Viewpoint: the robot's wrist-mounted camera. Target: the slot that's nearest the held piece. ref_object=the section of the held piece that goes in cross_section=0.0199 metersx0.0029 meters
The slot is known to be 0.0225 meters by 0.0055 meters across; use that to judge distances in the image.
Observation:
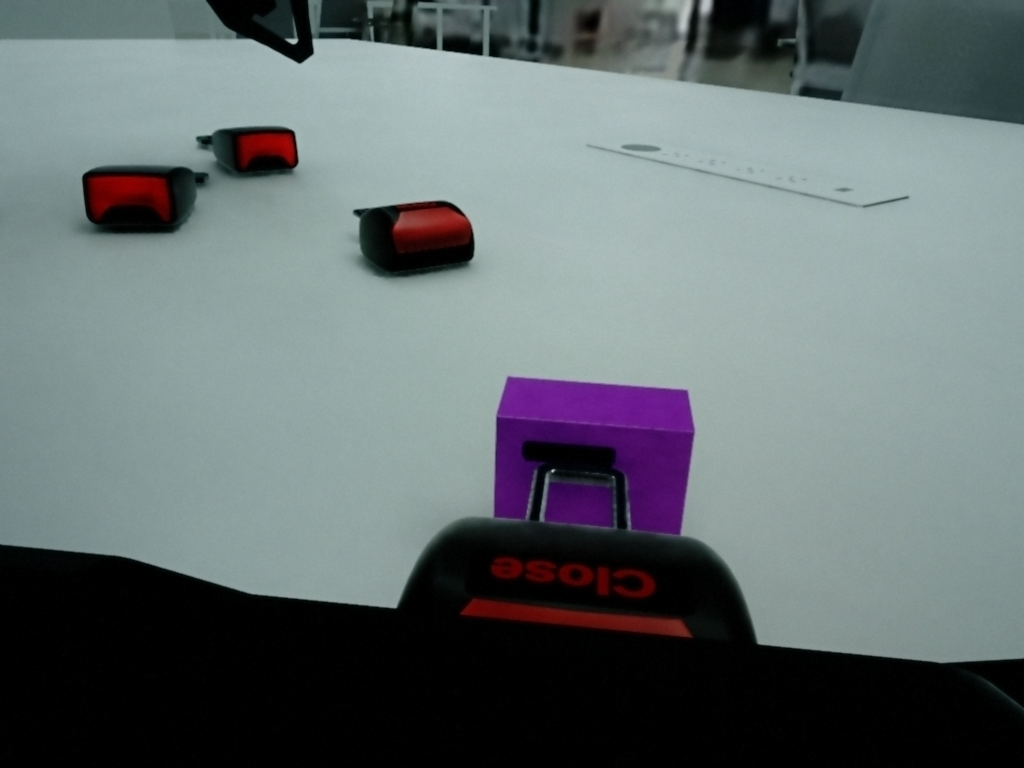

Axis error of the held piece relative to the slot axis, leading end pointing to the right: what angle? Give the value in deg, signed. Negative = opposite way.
0
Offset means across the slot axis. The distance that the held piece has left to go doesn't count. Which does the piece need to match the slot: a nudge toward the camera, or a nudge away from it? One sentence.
It needs a nudge away from the camera.
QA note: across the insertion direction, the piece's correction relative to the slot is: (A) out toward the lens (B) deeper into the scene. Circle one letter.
B
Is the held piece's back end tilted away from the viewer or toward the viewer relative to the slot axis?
Toward
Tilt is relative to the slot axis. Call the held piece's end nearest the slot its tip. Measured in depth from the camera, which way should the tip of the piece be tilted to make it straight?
Toward the camera
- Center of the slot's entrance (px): x=568, y=454
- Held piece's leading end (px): x=581, y=469
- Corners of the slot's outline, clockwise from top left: x=522, y=440, x=616, y=448, x=614, y=468, x=521, y=460
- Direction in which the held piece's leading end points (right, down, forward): [0.10, -0.35, 0.93]
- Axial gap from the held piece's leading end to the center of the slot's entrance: 18.2 mm
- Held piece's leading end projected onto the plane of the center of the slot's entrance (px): x=584, y=430
